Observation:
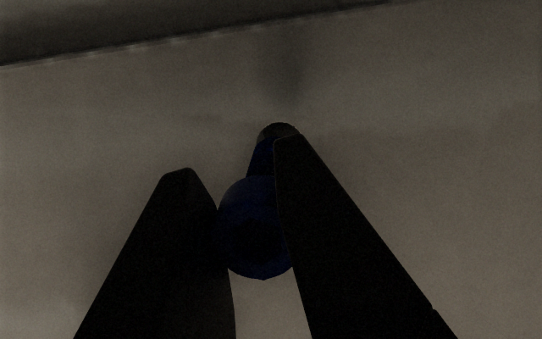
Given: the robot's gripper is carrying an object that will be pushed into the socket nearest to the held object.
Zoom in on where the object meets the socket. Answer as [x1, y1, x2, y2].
[190, 90, 350, 250]
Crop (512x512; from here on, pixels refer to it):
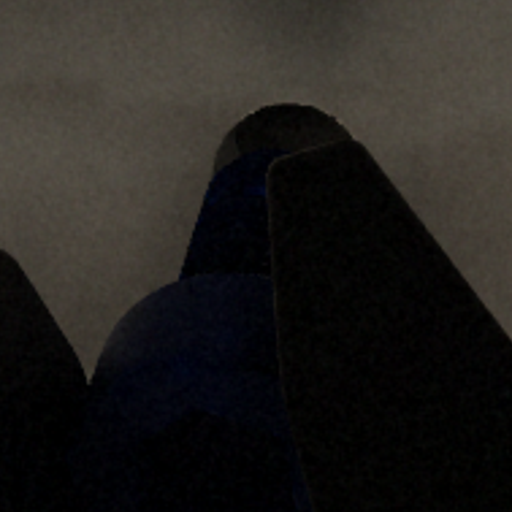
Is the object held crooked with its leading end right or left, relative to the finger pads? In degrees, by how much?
4 degrees right
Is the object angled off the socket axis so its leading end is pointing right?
yes
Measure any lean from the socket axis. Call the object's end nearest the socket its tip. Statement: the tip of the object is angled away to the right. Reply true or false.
true
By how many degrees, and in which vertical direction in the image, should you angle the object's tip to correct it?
10° down
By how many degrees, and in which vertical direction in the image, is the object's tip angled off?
10° up
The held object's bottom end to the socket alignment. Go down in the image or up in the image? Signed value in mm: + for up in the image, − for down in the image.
-0.2
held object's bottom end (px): [275, 212]
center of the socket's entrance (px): [289, 178]
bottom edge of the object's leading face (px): [276, 279]
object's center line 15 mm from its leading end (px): [246, 339]
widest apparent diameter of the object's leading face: 147 px
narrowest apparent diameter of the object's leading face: 132 px
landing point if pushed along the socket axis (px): [286, 175]
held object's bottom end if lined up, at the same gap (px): [279, 215]
